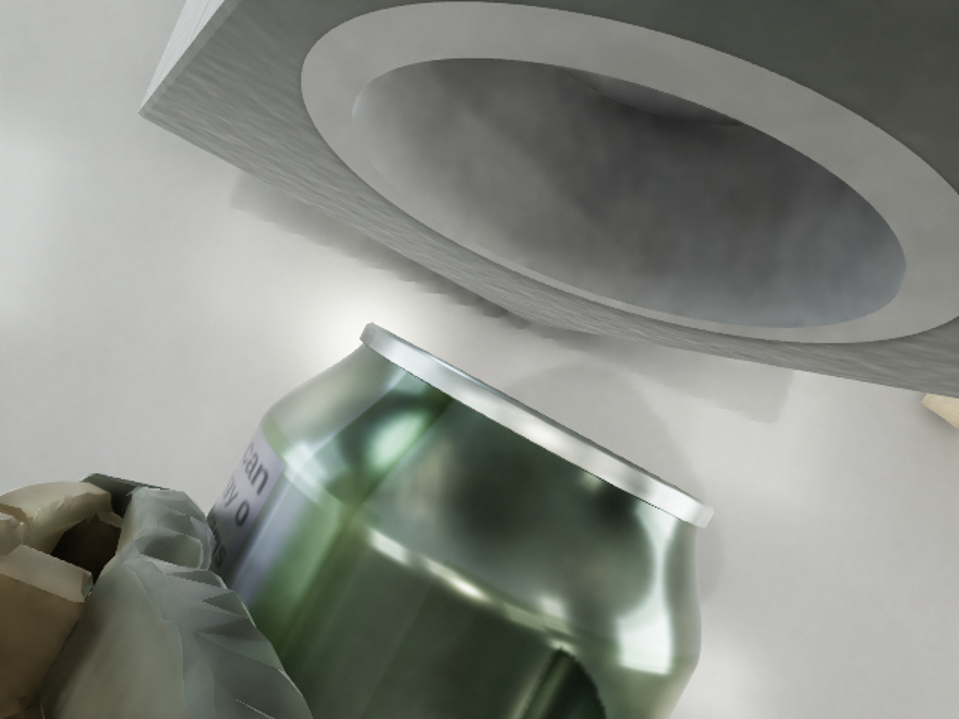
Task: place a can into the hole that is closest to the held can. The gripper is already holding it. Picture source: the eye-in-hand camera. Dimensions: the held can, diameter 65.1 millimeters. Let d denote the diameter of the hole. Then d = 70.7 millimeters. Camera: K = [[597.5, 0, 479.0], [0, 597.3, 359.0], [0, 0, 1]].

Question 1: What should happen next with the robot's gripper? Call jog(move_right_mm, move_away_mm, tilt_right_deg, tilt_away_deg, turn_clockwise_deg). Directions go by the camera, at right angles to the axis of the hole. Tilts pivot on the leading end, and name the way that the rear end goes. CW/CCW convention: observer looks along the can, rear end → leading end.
jog(-0.5, -5.5, 8, -1, 0)

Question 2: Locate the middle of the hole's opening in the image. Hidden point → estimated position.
[598, 230]

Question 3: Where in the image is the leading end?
[535, 410]

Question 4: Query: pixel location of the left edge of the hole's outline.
[363, 151]

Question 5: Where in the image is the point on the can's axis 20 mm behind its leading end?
[468, 534]

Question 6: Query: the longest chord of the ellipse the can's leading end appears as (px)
395

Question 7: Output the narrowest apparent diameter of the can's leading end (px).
6

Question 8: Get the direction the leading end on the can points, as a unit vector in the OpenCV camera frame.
[0.48, -0.88, 0.03]

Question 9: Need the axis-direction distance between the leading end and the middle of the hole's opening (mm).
25.9

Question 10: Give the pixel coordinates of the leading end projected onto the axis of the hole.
[532, 408]

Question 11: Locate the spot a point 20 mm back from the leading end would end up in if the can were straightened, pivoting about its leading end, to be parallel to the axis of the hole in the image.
[485, 543]

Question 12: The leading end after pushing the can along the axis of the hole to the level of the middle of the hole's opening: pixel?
[597, 243]
